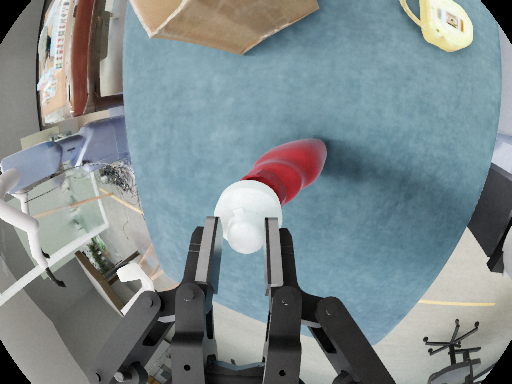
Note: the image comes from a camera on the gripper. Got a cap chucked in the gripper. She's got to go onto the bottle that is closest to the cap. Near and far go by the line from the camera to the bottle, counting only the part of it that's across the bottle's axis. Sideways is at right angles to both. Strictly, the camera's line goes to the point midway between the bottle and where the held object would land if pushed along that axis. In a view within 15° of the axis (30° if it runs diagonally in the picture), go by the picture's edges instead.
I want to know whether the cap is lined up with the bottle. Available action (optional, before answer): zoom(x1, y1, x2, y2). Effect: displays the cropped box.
zoom(170, 120, 320, 270)
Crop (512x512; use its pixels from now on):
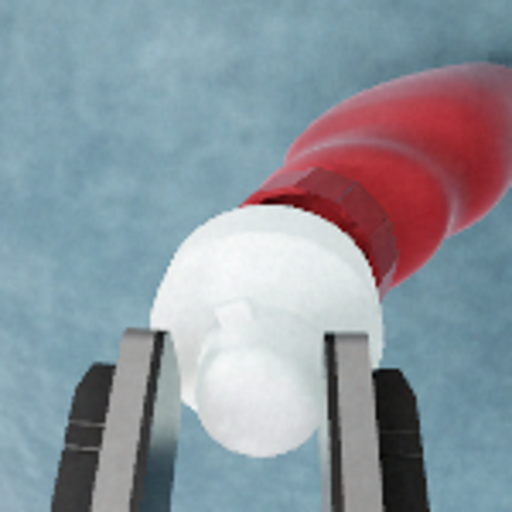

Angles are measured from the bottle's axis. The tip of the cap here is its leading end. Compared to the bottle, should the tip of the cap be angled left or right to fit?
Right.

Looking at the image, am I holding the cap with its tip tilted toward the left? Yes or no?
Yes

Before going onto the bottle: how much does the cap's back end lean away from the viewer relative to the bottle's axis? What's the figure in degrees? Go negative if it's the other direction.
-16.5

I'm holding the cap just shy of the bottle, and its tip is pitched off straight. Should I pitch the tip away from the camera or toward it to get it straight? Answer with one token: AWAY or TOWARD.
TOWARD

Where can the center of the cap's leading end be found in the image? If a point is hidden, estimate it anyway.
[269, 305]

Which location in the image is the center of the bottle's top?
[296, 269]

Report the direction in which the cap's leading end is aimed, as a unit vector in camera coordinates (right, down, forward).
[0.02, -0.38, 0.92]

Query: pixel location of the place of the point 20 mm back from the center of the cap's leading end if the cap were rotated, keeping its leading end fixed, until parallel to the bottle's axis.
[220, 358]

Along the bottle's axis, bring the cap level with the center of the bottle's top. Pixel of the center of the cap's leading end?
[293, 280]
